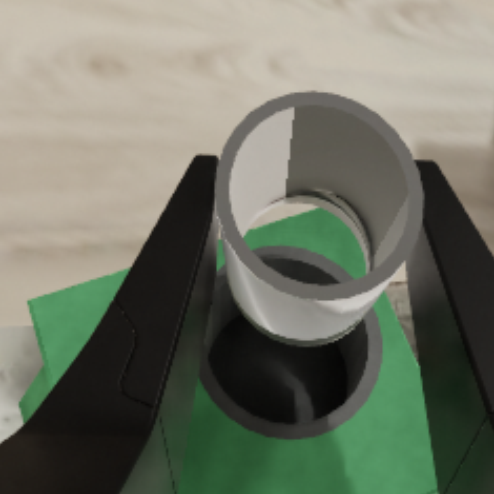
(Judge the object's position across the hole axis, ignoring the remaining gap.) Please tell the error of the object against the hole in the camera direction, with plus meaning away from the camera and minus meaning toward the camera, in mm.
+11.1 mm

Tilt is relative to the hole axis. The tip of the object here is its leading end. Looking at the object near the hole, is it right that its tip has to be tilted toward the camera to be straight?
Yes
